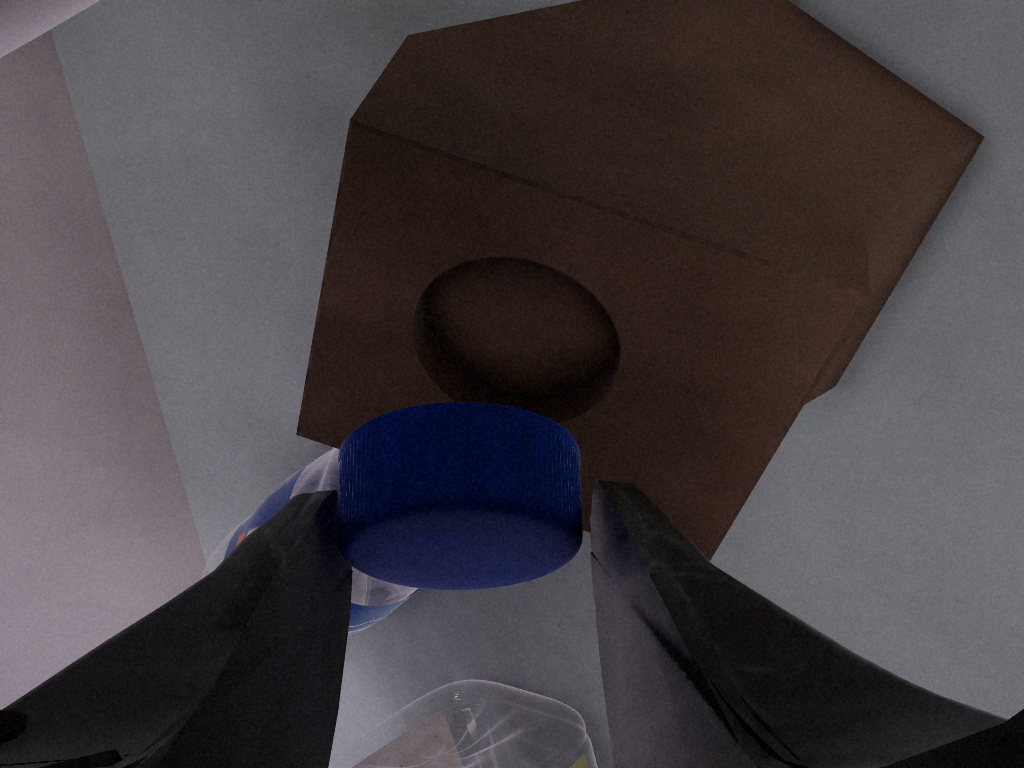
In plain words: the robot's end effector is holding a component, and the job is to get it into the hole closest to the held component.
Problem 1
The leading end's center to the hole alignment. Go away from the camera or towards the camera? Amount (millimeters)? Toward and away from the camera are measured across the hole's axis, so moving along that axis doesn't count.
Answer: away, 8.2 mm
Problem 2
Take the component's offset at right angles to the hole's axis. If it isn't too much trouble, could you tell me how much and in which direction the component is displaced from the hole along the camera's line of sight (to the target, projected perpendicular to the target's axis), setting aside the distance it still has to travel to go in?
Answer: 8.2 mm toward the camera
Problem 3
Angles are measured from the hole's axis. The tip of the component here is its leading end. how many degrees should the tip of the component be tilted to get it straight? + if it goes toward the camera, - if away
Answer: -17°
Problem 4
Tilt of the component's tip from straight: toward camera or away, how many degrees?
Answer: Toward, 17°
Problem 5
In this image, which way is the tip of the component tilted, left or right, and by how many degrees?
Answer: Left, 18 degrees
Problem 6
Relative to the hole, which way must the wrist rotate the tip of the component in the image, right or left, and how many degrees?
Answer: Right, 18 degrees
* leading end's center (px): (459, 457)
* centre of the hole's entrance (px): (514, 346)
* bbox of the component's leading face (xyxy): [338, 400, 579, 505]
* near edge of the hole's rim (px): (543, 264)
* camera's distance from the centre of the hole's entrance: 17.3 cm
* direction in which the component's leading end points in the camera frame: [-0.03, -0.87, 0.49]
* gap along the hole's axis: 34.3 mm
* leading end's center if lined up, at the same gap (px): (462, 504)
